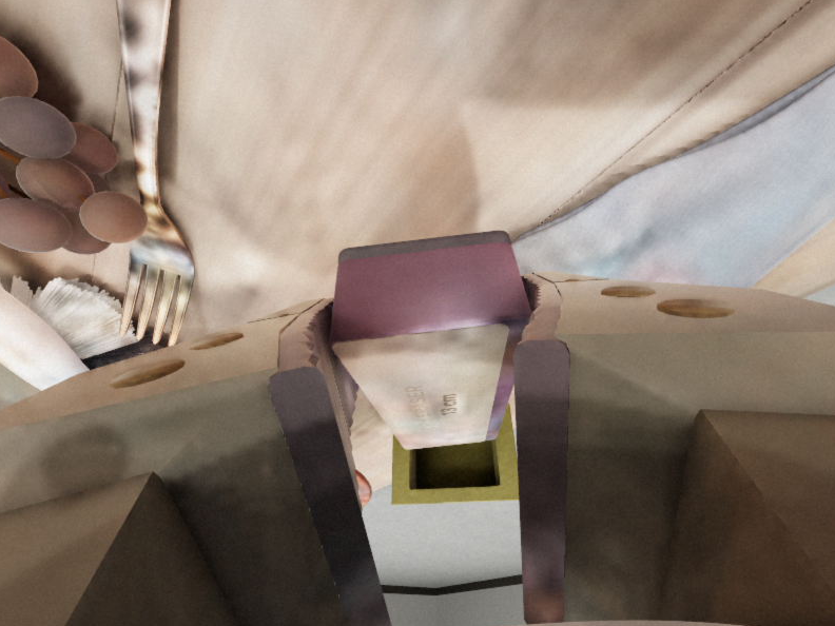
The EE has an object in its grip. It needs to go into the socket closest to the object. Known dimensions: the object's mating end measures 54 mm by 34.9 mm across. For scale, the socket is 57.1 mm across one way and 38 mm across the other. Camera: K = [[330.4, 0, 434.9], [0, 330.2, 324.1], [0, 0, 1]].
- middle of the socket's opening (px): (452, 455)
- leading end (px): (447, 416)
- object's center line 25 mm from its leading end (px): (445, 402)
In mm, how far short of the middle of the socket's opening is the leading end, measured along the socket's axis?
Can't tell exactly when looking along the axis: probably 8 to 32 mm. A look from the side would settle it.
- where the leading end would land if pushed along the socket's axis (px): (449, 423)
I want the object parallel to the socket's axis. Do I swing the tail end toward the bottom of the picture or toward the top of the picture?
down
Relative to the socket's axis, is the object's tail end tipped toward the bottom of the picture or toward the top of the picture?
up
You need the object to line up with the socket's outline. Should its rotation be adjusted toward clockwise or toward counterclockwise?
It should be adjusted toward clockwise.
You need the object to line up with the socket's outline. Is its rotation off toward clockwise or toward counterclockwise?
It's off toward counterclockwise.
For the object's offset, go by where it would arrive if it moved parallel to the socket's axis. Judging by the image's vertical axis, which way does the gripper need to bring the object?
Down
